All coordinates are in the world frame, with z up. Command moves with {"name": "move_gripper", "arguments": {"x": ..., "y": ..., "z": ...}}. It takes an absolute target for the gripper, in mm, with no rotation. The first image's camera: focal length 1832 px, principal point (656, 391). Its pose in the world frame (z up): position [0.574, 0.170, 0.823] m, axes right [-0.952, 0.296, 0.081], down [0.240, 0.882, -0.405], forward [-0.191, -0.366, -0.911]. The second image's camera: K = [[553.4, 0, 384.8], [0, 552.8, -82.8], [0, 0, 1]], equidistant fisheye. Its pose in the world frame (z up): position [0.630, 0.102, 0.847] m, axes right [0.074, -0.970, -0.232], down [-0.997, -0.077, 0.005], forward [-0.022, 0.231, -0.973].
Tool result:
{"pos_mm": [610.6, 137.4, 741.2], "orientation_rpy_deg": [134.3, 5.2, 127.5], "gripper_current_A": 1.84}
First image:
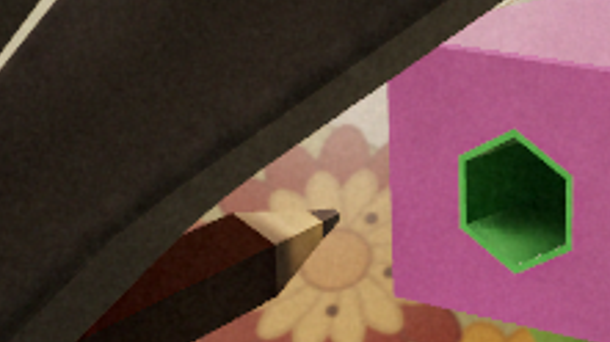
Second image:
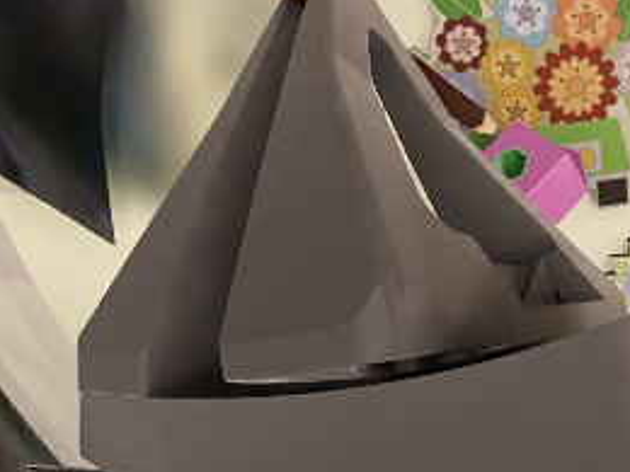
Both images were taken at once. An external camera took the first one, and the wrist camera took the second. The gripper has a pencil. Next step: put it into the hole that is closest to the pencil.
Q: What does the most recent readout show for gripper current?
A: 1.84 A
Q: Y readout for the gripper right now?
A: 137.4 mm
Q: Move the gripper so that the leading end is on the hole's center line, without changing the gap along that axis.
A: {"name": "move_gripper", "arguments": {"x": 609.7, "y": 141.1, "z": 739.6}}
